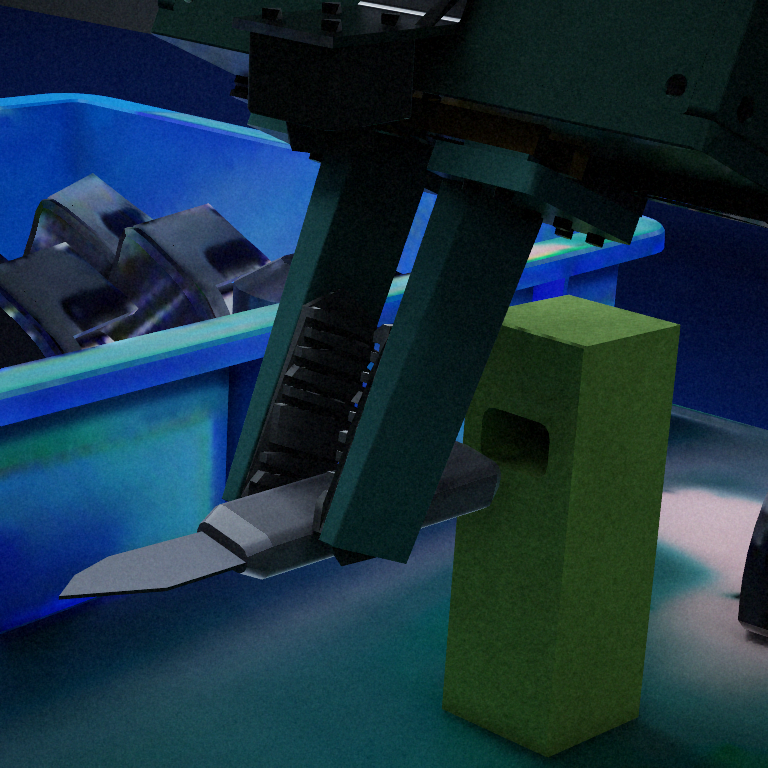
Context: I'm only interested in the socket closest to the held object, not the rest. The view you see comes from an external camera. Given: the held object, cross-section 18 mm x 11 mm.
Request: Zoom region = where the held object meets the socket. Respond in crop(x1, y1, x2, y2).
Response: crop(220, 290, 660, 730)
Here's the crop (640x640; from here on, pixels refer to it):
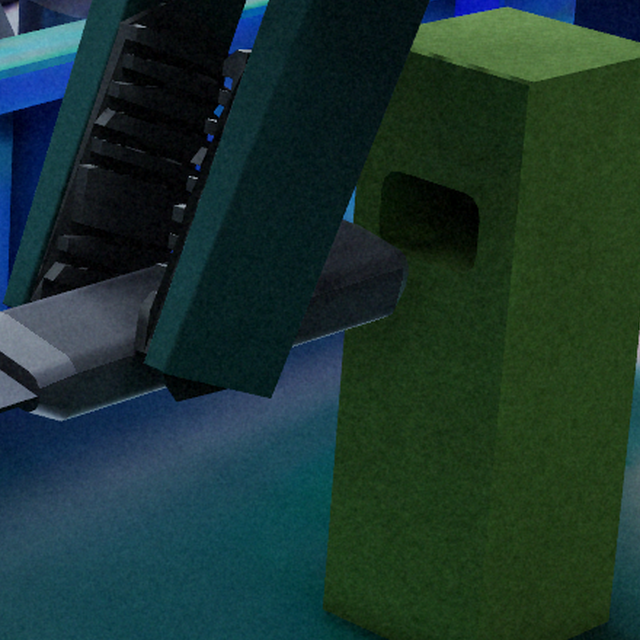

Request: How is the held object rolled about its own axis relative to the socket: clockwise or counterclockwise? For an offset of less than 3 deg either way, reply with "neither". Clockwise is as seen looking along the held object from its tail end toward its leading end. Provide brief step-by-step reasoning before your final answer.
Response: Across its leading end, its midline runs from [367, 286] to [379, 233]
Matched to the socket, that would run from [371, 288] to [375, 231]
So it's rolled about 11° clockwise
So: Clockwise

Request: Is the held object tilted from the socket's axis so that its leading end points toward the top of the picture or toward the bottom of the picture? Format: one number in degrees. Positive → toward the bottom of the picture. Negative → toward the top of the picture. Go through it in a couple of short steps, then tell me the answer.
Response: Leading end at [373, 260]
50 mm back along its center line: [140, 332]
If it were straight, that would be at [139, 326]
The difference has a component of 6.0 px toward the bottom of the picture
At about 7.1 px/mm, that's 6.0 / 7.1 = 0.8 mm
Its tail end leans asin(0.8 / 50) = 1° that way, so its leading end points toward the top of the picture
So: -1

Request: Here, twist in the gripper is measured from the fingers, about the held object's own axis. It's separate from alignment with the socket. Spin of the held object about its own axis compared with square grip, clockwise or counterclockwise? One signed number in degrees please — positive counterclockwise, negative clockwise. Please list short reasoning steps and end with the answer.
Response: Across its leading end, its midline runs from [367, 286] to [379, 233]
Square in the fingers, that would run from [371, 288] to [375, 232]
So it's rolled about 10° clockwise
So: -10

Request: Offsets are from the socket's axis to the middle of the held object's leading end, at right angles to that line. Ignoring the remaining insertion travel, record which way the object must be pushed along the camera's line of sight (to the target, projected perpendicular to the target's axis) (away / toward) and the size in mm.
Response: Away, 1.9 mm

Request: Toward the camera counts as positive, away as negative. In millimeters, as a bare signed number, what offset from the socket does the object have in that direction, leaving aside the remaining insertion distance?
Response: 1.9

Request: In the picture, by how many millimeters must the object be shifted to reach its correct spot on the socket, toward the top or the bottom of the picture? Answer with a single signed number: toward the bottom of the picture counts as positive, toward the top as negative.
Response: -3.4 mm
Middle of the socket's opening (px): [428, 222]
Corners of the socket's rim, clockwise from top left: [383, 166], [481, 198], [474, 279], [377, 245]
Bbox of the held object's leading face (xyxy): [334, 218, 413, 301]
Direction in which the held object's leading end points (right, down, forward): [0.69, -0.17, 0.70]
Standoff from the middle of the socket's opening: 16.5 mm
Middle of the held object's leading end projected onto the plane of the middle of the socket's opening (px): [443, 240]
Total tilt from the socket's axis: 1 deg
